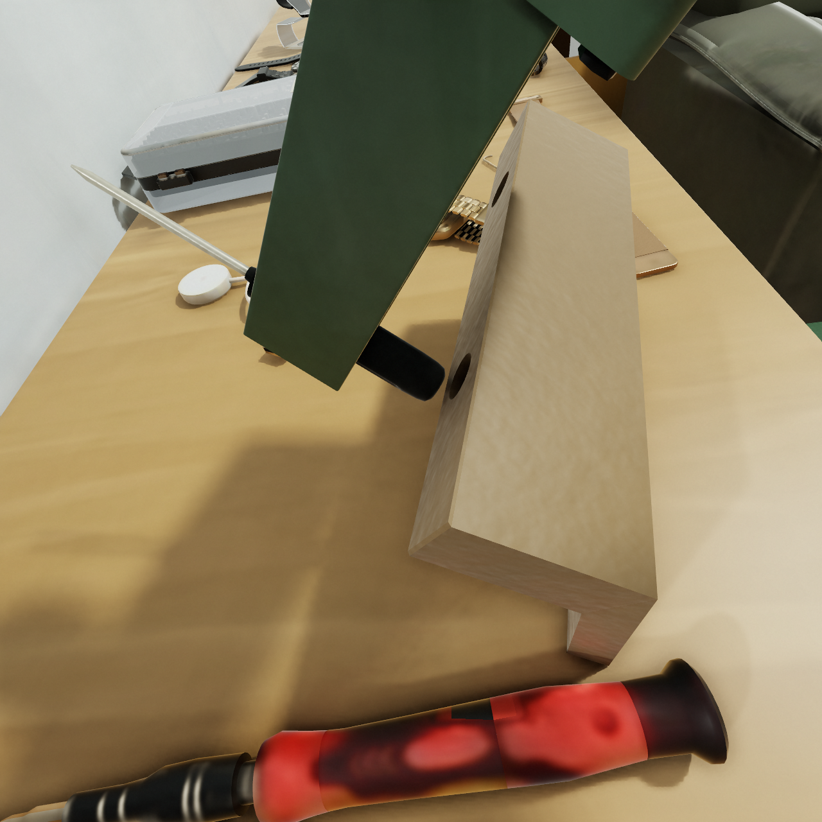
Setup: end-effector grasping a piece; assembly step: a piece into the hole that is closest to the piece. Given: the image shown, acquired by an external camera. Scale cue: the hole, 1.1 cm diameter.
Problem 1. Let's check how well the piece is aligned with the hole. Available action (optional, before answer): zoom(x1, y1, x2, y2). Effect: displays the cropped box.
zoom(340, 280, 510, 450)
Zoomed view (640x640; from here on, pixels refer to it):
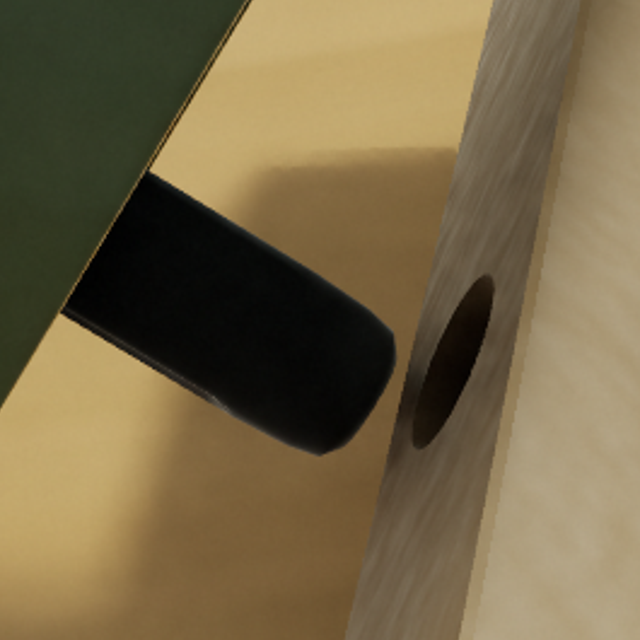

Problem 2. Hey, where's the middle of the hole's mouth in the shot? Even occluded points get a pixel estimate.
(451, 362)

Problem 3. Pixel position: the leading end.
(368, 401)

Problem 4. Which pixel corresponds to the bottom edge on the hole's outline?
(415, 450)

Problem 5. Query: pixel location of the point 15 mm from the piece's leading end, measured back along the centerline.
(163, 278)

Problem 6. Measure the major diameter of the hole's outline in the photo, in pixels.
190 px

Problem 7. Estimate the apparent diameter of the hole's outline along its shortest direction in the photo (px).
42 px

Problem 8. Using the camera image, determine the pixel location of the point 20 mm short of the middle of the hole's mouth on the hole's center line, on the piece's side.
(131, 232)

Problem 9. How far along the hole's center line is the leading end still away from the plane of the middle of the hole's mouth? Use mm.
2 mm

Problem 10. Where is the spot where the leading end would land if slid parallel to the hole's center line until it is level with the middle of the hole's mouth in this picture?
(398, 414)

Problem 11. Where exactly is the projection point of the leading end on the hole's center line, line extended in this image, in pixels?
(419, 348)

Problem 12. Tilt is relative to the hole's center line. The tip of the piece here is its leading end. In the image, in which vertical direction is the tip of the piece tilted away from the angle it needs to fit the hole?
Down

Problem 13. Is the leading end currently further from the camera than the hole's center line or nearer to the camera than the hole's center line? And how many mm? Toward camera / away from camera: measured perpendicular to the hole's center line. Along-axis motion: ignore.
further, 9 mm

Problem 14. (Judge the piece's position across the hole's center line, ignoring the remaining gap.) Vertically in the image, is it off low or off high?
Low

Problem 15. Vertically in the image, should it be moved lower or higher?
Higher

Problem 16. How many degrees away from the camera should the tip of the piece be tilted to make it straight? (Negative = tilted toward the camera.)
2°

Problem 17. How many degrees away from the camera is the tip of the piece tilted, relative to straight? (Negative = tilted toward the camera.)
-2°

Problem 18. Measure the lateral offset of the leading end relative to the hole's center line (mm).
10 mm
